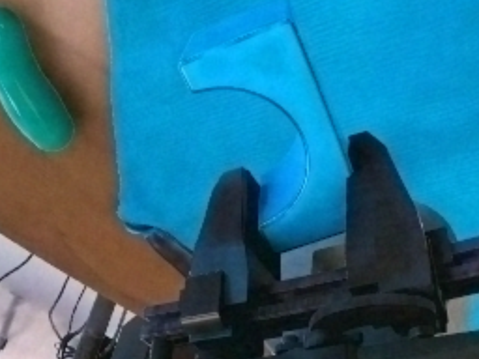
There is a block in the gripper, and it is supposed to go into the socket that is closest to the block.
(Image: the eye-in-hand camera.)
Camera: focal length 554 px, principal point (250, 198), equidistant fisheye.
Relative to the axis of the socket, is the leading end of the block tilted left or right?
Left
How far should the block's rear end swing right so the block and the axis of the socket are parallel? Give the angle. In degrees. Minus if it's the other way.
-5
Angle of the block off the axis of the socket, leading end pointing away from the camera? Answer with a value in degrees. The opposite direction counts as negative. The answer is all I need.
-5
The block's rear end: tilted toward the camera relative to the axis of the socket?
No
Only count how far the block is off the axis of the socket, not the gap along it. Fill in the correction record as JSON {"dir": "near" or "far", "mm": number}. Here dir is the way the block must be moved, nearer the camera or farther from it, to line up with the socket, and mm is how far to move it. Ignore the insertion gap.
{"dir": "far", "mm": 2.1}
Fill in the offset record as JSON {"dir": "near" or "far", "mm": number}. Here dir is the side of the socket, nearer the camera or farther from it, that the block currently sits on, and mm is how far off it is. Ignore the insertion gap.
{"dir": "near", "mm": 2.1}
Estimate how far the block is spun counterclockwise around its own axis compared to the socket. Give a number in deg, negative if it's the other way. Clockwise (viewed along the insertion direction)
+11
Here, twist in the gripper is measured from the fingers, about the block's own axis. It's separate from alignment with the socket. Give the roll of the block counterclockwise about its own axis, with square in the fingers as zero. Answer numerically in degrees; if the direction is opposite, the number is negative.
+9
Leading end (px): (317, 213)
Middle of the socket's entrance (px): (351, 273)
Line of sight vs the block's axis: 58°
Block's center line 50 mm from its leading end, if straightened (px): (240, 75)
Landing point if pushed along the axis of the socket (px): (353, 278)
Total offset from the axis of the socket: 2.1 mm
